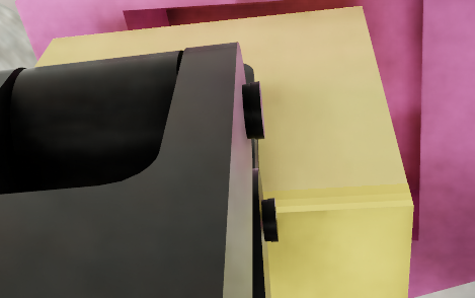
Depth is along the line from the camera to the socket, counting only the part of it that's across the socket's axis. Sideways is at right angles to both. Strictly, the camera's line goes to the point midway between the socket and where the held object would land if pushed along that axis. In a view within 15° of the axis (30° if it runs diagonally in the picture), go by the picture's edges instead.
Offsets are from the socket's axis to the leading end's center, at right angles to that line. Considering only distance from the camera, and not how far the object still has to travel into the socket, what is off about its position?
It is too far from the camera
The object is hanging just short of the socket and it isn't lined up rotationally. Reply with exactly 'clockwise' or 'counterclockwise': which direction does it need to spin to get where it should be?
counterclockwise
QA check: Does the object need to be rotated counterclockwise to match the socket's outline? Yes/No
Yes
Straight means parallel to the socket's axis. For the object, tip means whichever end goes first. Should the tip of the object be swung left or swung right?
It should be swung right.
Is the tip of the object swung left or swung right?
It's swung left.
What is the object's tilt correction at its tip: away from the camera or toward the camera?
The tip needs 6° toward the camera.
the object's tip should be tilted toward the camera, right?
yes
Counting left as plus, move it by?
-10.8 mm
